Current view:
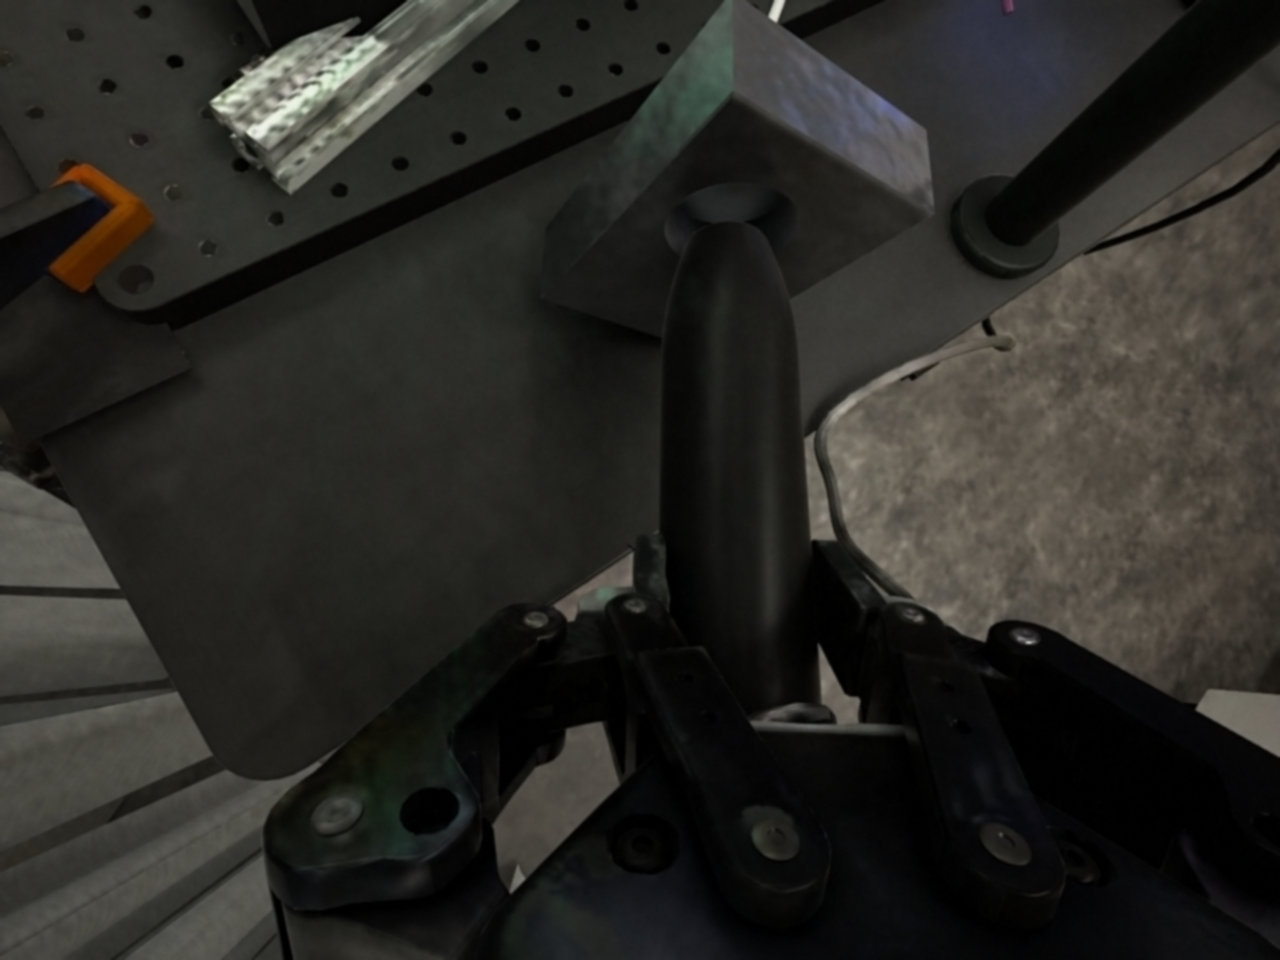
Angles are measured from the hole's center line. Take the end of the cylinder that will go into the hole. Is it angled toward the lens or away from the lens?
Away from the lens

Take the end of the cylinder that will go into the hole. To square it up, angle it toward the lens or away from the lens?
Toward the lens

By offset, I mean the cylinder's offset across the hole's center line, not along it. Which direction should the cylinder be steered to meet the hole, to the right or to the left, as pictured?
It should be steered to the right.

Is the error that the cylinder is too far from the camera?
Yes
